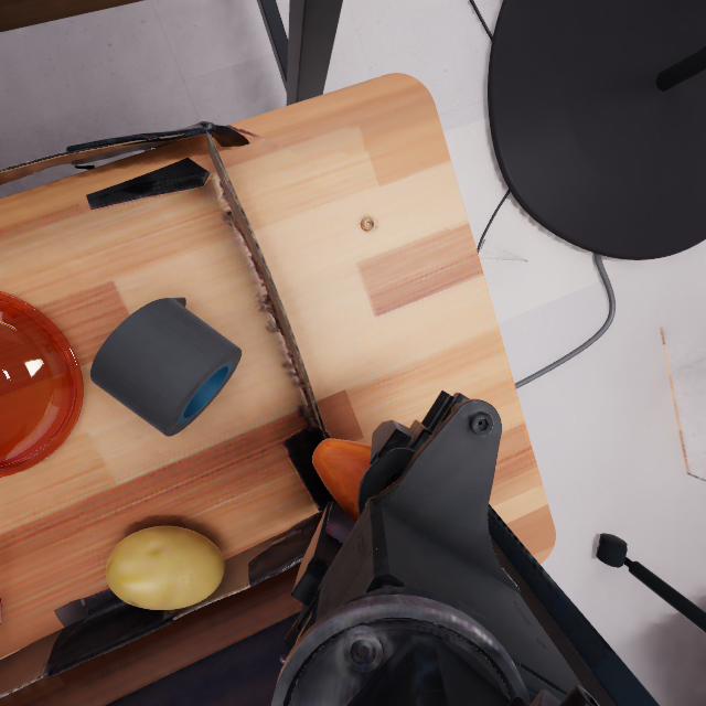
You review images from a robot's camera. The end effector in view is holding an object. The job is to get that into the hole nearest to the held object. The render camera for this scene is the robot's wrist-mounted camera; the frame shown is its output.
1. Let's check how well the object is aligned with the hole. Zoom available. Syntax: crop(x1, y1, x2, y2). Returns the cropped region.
crop(170, 250, 430, 510)
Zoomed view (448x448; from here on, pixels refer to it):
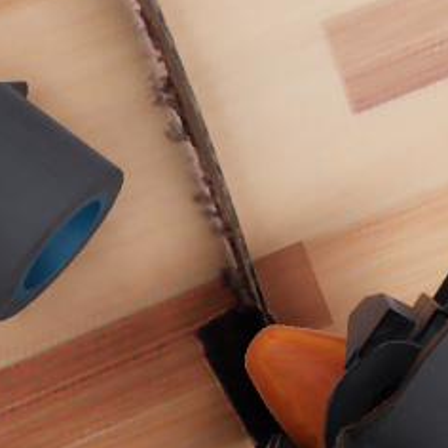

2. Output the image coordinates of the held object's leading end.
(251, 341)

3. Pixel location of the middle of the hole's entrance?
(63, 244)

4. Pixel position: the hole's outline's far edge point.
(73, 250)

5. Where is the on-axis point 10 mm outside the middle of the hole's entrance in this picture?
(97, 269)

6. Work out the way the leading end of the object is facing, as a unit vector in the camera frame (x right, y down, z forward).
[-0.83, -0.55, 0.02]

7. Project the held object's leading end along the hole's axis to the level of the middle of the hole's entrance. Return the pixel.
(85, 217)

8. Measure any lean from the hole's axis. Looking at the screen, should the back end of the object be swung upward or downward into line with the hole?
downward
